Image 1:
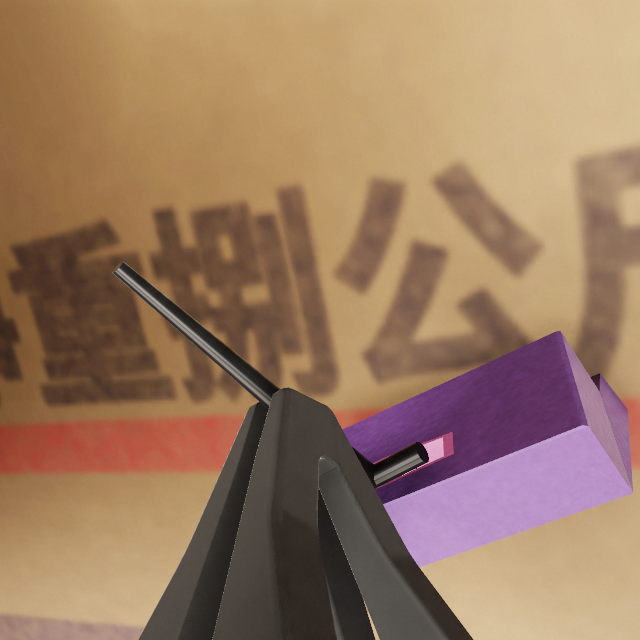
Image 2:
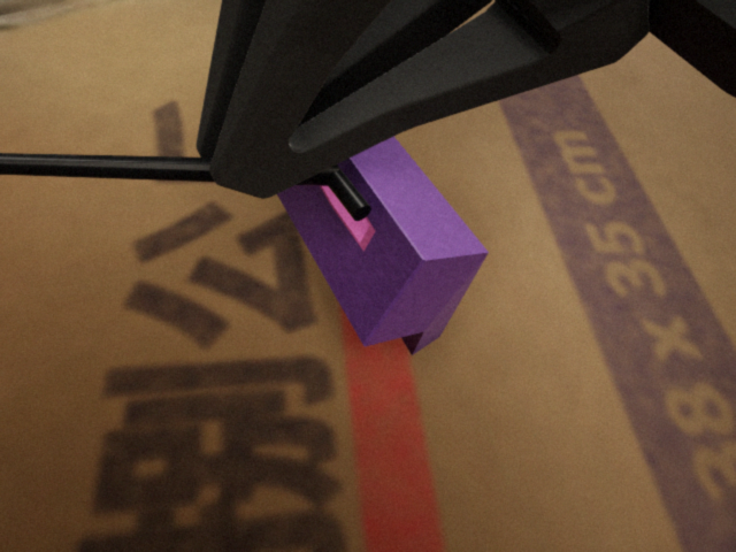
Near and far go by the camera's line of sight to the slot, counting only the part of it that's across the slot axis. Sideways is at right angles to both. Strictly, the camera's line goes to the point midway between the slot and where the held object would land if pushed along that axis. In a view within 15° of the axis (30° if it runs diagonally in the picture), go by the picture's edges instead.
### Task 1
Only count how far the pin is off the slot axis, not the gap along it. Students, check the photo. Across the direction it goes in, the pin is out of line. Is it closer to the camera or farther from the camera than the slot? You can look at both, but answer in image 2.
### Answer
Closer
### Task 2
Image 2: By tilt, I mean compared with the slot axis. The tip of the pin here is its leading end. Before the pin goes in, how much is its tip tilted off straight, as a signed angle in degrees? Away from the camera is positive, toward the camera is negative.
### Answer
+6.7°
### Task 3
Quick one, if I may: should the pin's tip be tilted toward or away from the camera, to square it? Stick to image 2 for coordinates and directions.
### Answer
Toward
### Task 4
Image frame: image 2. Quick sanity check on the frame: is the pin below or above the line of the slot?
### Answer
Above
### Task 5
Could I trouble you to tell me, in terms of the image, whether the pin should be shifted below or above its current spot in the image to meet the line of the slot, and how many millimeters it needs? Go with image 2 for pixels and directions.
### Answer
Below, 5 mm
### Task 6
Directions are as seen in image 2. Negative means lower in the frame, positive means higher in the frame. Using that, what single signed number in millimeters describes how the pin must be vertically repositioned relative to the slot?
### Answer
-5 mm
